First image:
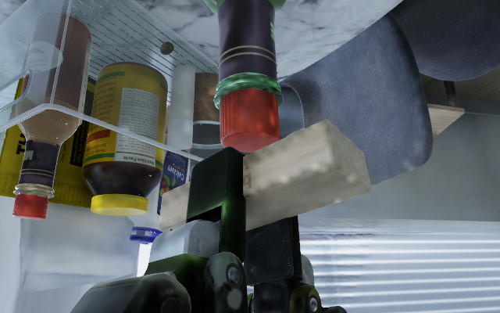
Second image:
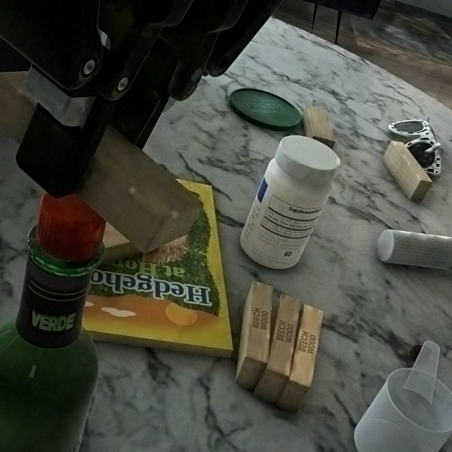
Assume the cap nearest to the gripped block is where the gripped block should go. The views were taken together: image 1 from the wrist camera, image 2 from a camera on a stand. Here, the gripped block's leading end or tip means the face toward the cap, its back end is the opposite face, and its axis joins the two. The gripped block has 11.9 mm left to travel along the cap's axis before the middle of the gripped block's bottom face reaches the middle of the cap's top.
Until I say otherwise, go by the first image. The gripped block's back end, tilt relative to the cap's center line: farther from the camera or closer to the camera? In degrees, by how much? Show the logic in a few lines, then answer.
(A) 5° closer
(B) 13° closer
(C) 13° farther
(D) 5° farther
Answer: If it were straight, the gripped block would be seen about 74° from end-on
It's seen about 61° from end-on
Its back end leans 74 - 61 = 13° closer to the camera, so its leading end points farther from the camera
Answer: B

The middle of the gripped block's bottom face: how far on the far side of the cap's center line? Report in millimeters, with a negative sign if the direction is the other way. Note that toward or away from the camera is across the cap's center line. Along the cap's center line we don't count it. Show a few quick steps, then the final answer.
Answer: The first image: leading end at (251, 173), cap at (249, 143)
The second image: leading end at (82, 175), cap at (75, 203)
Let g be the gap along the axis, d the offset away from the first image's camera, and s the offset to the right in the first image
s ≈ 0.3 mm
In the first image it looks 11.0 mm out along the axis: 0.93 g + 0.36 d = 11.0
In the second image it looks 0.4 mm across the axis (right is positive): -0.97 d + 0.22 s = 0.4
Solving: g = 12.0 mm, d = -0.3 mm
Answer: -0.3

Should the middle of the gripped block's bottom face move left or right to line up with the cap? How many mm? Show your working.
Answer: Leading end at (251, 173), cap at (249, 143)
Gap along the axis ≈ 11.9 mm
Pushed straight on, it lands at (250, 143)
Its miss has a component of 0.8 px right
Scale that way ≈ 2.63 px/mm
Offset = 0.8 / 2.63 = 0.3 mm
Answer: 0.3 mm left
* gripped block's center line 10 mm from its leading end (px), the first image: (252, 198)
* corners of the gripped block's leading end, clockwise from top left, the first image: (161, 193), (323, 113), (362, 149), (207, 210)
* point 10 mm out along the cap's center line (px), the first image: (250, 168)
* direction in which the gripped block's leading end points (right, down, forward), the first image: [-0.02, -0.85, 0.52]
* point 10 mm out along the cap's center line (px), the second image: (80, 179)
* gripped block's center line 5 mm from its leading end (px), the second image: (88, 163)
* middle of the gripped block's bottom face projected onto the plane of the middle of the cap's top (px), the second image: (76, 203)
